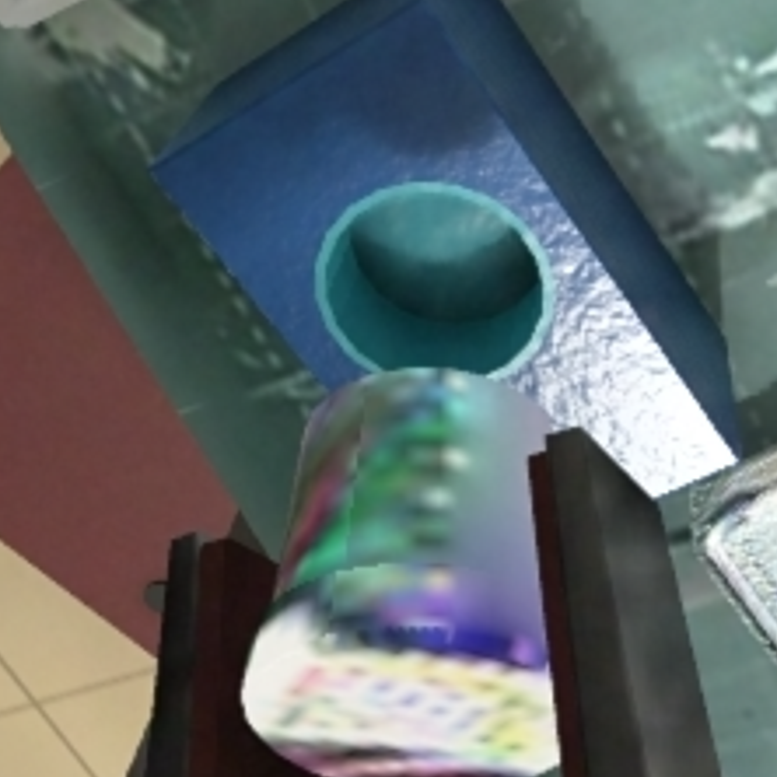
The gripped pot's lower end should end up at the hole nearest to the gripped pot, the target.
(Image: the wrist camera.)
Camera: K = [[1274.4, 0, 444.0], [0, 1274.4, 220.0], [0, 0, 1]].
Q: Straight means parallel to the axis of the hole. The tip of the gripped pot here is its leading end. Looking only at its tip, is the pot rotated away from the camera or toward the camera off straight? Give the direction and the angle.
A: Toward the camera, 16°
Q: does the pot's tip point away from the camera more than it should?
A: no
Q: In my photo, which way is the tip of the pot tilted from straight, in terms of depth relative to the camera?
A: Toward the camera
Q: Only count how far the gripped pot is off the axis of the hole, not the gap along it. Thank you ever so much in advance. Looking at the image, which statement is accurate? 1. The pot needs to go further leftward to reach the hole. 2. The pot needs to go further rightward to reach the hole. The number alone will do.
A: 1
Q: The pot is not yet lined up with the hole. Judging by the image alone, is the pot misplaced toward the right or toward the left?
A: Toward the right
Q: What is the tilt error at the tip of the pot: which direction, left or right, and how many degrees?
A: Left, 9°
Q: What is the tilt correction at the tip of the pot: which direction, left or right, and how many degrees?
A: Right, 9°
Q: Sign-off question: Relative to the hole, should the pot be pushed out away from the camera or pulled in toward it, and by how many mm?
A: Out away from the camera, 6.9 mm
